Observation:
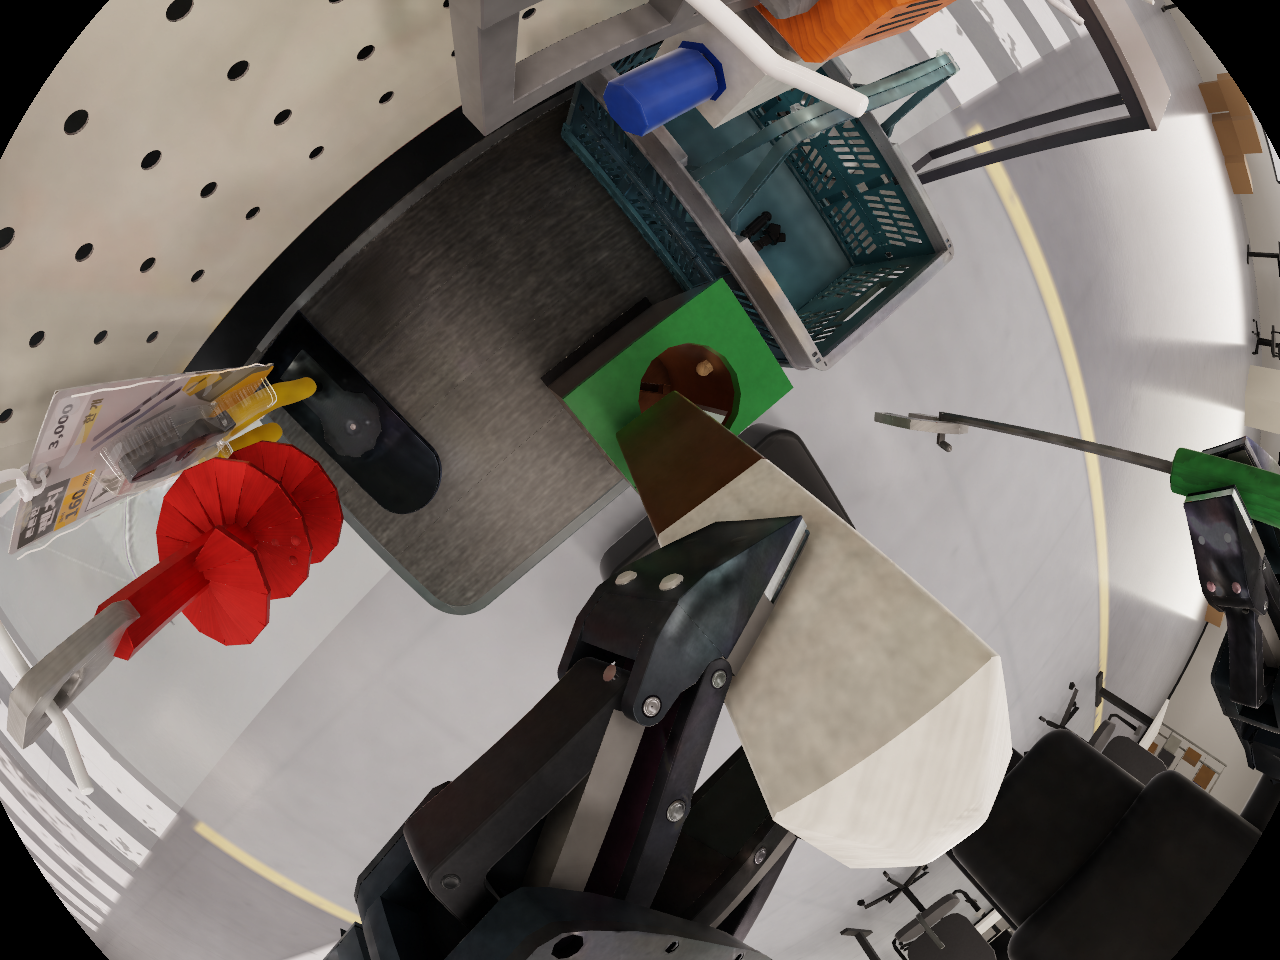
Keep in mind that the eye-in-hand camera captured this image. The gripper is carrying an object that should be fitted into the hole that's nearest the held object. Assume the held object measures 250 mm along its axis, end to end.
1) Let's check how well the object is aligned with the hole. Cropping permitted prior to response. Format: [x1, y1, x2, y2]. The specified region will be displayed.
[540, 280, 840, 580]
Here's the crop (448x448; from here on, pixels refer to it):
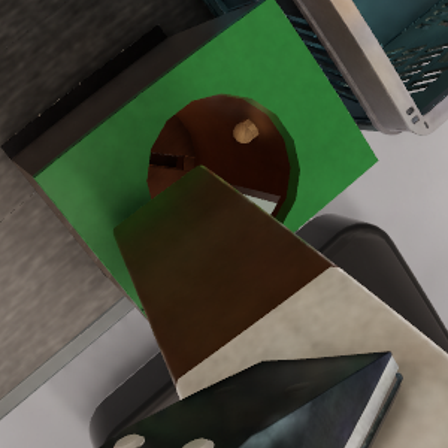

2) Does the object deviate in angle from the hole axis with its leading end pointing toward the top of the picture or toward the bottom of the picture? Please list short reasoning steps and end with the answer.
Leading end at x=185, y=236
50 mm back along its center line: x=214, y=274
If it were straight, that would be at x=228, y=258
The difference has a component of 19.4 px toward the bottom of the picture
At about 3.04 px/mm, that's 19.4 / 3.04 = 6.4 mm
Its tail end leans asin(6.4 / 50) = 7° that way, so its leading end points toward the top of the picture
=> Up

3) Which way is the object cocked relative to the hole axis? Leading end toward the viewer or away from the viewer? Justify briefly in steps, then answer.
Leading end at x=185, y=236
50 mm back along its center line: x=214, y=274
If it were straight, that would be at x=228, y=258
The difference has a component of 7.3 px toward the viewer
At about 2.83 px/mm, that's 7.3 / 2.83 = 2.6 mm
Its tail end leans asin(2.6 / 50) = 3° that way, so its leading end points away from the viewer
=> Away

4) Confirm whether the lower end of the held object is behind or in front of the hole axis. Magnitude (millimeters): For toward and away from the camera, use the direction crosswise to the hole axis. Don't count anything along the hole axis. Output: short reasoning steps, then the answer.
Leading end at x=185, y=236, hole at x=226, y=175
Gap along the axis ≈ 12.0 mm
Pushed straight in, it lands at x=176, y=231
Its miss has a component of 28.1 px toward the viewer
Scale that way ≈ 2.32 px/mm
Offset = 28.1 / 2.32 = 12.1 mm
=> 12.1 mm in front
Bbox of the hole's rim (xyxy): [146, 93, 299, 255]
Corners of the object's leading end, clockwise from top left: x=116, y=224, x=193, y=167, x=250, y=247, x=177, y=302
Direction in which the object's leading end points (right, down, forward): [-0.15, -0.33, 0.93]
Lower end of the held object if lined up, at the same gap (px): x=236, y=177
